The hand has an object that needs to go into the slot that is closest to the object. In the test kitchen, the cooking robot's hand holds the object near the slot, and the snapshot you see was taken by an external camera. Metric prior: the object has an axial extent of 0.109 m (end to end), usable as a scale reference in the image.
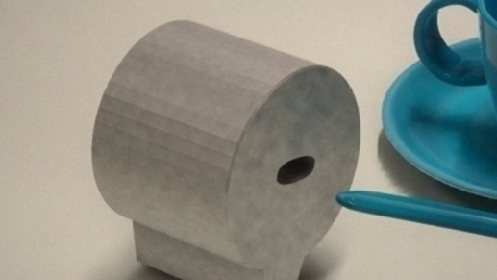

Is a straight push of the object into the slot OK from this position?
No. Tilt the object's back end 9° down in the image and 9° towards the camera, pivoting on its leading end. Shift the object 2.4 mm up in the image and 2.9 mm towards the camera. Then push it straight in.
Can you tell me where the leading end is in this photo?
[338, 196]
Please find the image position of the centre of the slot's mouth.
[296, 170]
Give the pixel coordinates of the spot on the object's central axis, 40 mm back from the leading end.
[493, 225]
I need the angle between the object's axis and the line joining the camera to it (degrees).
67°
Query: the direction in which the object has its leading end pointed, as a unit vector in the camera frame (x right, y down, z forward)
[-0.90, -0.16, 0.39]
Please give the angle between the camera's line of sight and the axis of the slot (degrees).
56°
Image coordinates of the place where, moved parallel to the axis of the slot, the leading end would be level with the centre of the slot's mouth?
[298, 181]
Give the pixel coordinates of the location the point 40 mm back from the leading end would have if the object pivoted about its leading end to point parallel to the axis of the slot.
[474, 247]
